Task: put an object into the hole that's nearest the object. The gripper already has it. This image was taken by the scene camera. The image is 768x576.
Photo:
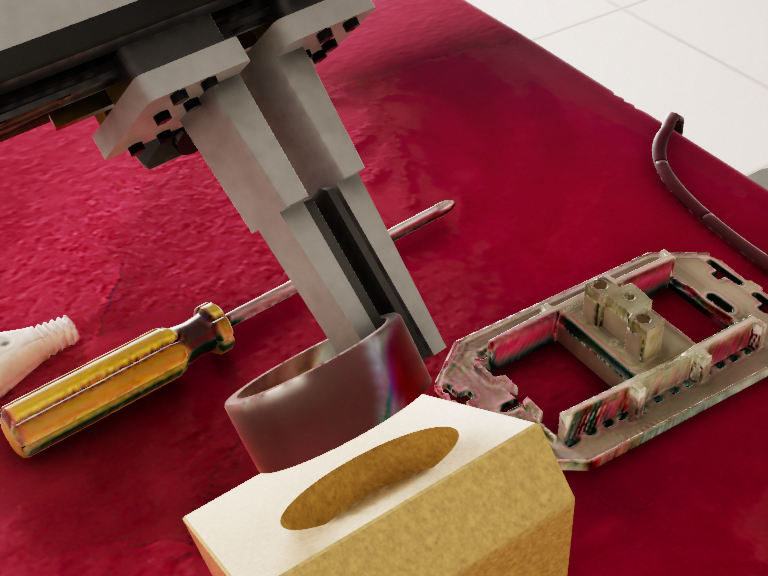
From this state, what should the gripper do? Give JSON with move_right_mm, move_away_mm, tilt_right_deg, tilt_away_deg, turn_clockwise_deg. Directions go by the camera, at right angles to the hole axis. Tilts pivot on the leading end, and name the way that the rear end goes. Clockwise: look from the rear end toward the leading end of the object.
{"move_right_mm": -0.5, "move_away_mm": 2.6, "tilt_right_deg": 1, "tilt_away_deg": -3, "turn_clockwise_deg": 0}
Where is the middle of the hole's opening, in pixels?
(369, 476)
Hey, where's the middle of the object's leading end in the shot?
(345, 423)
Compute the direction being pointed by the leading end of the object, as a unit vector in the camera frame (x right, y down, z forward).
[0.45, 0.89, 0.09]
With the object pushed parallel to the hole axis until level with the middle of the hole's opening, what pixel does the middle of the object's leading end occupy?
(372, 478)
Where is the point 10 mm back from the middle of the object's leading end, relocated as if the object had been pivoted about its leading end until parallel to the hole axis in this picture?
(326, 385)
